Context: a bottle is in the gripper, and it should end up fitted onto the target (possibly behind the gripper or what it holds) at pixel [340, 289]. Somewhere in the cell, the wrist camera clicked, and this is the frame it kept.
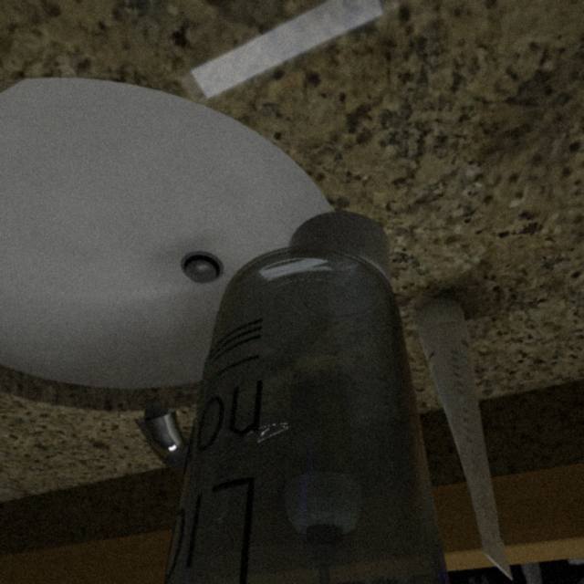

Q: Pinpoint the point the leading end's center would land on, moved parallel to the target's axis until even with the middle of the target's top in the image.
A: (308, 284)
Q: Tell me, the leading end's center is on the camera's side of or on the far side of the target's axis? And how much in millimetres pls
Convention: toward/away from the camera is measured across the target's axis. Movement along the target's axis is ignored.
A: 3.0 mm to the camera's side
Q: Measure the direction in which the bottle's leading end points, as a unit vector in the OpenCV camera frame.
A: [0.03, -0.71, 0.70]
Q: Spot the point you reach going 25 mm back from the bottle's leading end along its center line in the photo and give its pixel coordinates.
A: (308, 372)
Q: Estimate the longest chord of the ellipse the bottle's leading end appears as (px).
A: 171
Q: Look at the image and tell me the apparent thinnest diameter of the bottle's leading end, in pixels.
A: 117
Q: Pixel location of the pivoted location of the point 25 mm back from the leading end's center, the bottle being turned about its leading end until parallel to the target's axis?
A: (308, 372)
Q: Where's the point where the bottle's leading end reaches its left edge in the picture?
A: (224, 310)
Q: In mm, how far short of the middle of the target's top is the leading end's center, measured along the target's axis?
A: 10.8 mm
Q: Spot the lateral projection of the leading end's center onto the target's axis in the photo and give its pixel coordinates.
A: (342, 313)
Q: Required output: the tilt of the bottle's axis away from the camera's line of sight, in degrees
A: 47.2
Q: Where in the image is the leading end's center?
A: (308, 307)
